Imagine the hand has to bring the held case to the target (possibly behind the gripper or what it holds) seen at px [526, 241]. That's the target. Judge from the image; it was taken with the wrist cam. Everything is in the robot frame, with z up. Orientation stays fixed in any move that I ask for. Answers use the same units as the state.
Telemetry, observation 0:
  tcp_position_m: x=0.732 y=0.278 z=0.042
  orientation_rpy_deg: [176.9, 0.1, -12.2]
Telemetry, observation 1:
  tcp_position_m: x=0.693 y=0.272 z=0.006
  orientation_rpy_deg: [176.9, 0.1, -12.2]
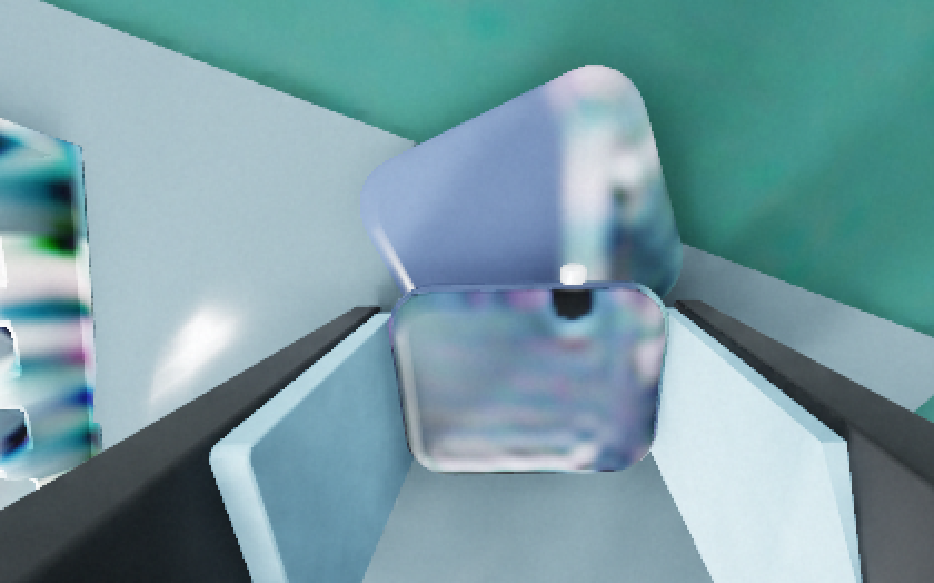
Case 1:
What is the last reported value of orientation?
[176.9, 0.1, -12.2]
